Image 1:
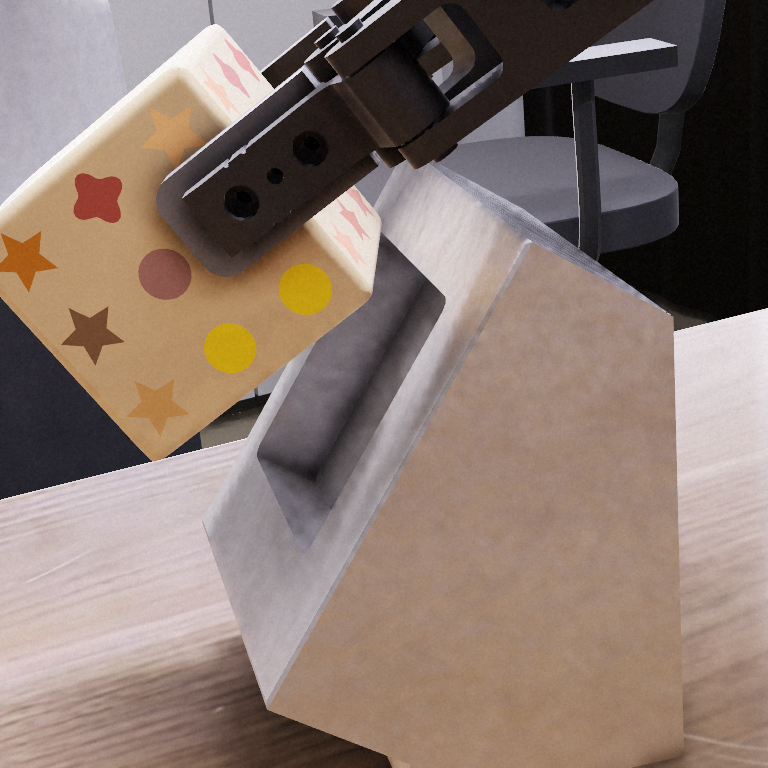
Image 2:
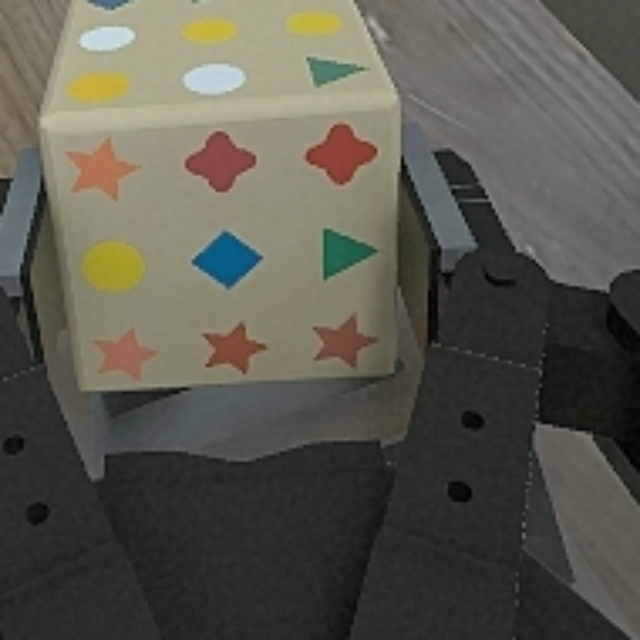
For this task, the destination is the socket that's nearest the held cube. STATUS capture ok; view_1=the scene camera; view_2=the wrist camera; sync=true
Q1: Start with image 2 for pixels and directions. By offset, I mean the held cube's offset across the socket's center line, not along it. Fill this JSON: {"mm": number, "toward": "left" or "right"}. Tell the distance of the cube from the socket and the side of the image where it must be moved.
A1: {"mm": 4.8, "toward": "left"}

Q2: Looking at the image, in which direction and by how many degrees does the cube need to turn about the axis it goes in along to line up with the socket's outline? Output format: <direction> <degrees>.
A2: counterclockwise 11

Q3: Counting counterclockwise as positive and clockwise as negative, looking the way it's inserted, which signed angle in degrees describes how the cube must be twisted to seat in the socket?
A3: 11°

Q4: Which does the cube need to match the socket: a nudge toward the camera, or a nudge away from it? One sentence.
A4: It needs a nudge away from the camera.

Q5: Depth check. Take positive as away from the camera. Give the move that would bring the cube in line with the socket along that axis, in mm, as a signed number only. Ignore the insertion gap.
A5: +1.3

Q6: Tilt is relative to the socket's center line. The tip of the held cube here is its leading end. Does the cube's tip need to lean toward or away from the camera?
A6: It needs to lean toward the camera.

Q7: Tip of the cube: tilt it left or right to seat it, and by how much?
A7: Right by 10°

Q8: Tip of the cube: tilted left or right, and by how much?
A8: Left by 10°
